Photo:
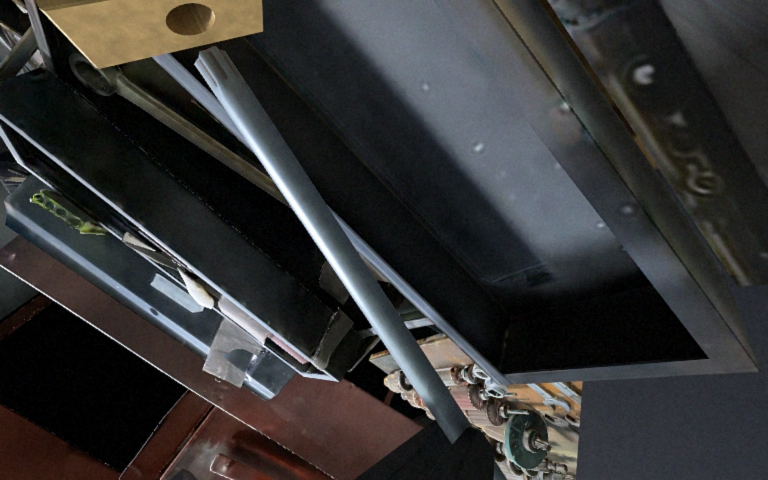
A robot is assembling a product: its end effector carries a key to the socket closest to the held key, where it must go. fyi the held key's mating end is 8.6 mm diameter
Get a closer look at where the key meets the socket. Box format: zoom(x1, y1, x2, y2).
zoom(130, 0, 340, 210)
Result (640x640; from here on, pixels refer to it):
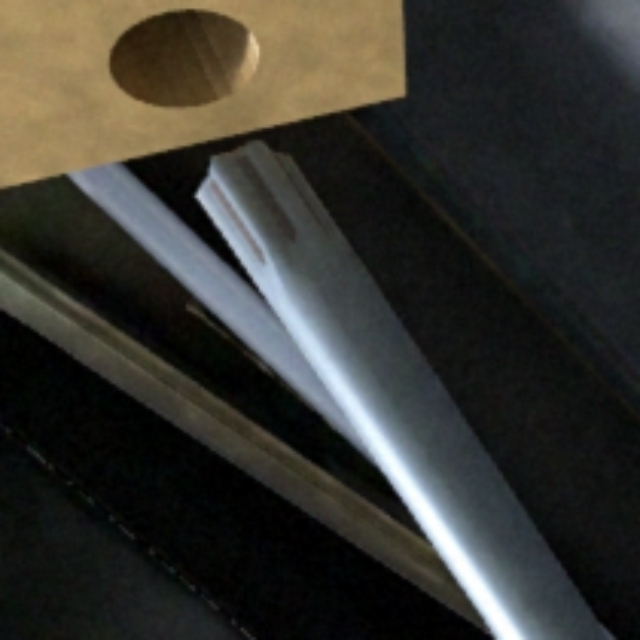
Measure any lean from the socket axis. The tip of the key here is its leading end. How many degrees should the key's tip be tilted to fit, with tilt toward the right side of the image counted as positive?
9.0°
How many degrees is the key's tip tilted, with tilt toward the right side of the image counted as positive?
-9.0°
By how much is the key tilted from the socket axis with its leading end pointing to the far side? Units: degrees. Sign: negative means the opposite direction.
-0.9
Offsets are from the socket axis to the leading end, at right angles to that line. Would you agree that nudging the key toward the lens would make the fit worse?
No
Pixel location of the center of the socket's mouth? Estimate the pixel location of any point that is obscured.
(186, 61)
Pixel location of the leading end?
(239, 168)
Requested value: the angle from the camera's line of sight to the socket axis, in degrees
56.7
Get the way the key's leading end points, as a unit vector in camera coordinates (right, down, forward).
[-0.53, -0.83, -0.16]
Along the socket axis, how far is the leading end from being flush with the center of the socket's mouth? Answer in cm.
0.8 cm
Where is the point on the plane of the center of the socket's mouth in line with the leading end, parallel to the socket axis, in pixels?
(195, 75)
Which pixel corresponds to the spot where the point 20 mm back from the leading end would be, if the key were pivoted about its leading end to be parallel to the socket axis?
(344, 389)
